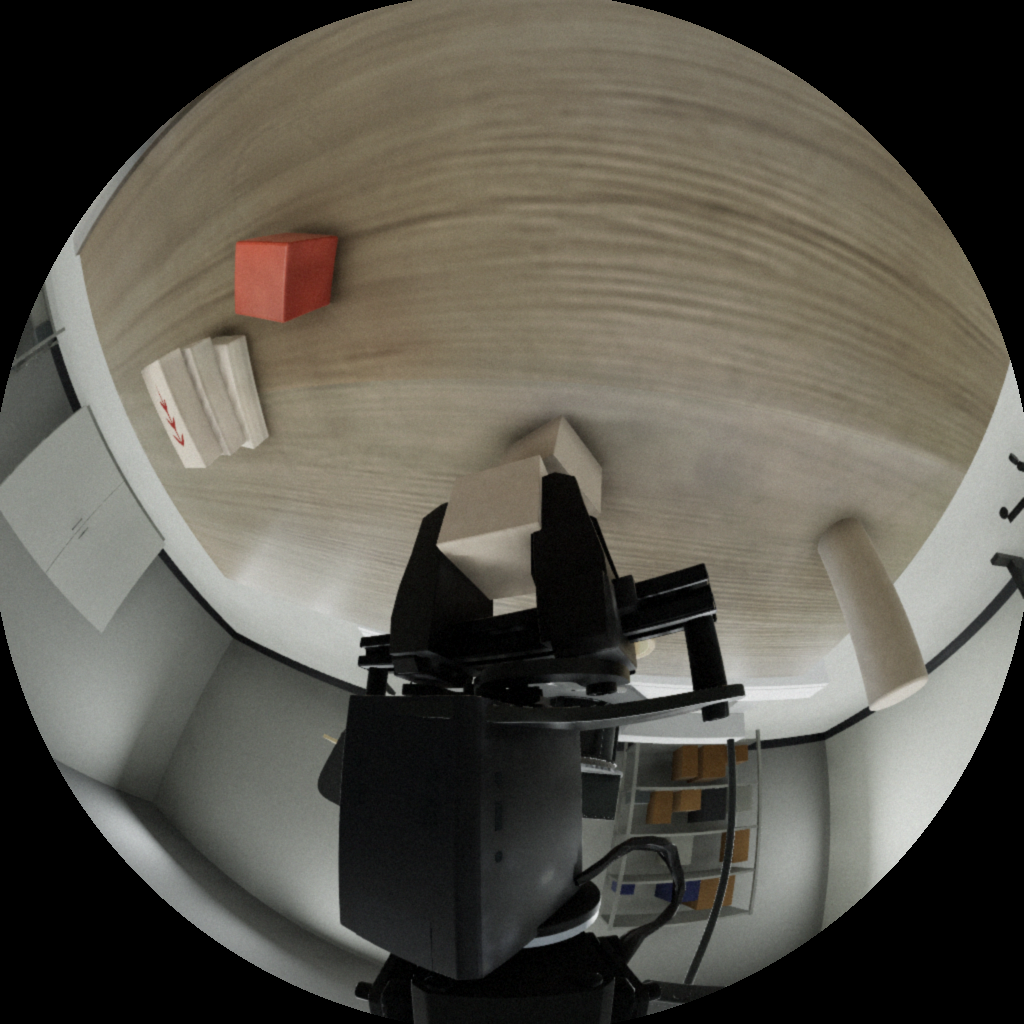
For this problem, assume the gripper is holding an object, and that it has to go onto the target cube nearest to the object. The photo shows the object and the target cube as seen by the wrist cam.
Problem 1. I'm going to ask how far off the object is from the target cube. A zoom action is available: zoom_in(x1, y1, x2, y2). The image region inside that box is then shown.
zoom_in(390, 340, 690, 640)
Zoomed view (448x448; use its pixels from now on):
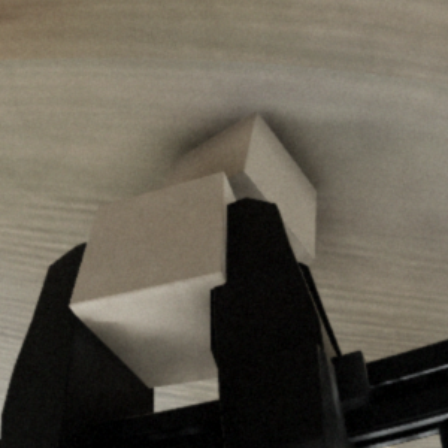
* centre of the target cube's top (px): (229, 242)
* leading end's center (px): (183, 237)
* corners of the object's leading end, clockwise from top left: (97, 205), (224, 170), (263, 267), (150, 292)
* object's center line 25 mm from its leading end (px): (173, 326)
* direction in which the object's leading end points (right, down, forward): [0.07, -0.69, 0.72]
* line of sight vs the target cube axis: 41°
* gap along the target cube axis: 0.005 m
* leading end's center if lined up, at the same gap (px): (226, 256)
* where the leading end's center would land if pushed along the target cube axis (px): (187, 224)
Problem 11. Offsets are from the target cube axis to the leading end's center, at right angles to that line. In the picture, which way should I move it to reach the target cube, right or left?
right
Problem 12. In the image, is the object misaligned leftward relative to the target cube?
Yes
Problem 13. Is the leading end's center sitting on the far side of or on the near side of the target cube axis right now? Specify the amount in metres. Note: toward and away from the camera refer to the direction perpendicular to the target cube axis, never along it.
near side, 0.002 m
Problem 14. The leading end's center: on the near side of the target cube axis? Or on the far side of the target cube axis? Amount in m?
near side, 0.002 m
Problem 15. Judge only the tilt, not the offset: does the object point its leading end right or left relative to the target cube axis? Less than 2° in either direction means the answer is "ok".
left
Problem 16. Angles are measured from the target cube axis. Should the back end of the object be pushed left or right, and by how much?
Left, 8°
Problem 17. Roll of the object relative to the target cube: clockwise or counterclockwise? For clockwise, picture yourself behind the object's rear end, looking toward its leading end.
clockwise
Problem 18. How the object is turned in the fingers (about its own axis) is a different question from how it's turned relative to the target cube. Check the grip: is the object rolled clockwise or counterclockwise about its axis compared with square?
clockwise
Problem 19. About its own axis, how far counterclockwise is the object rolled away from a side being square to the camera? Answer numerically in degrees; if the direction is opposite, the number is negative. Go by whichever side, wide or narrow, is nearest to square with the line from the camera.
+26
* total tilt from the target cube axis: 8°
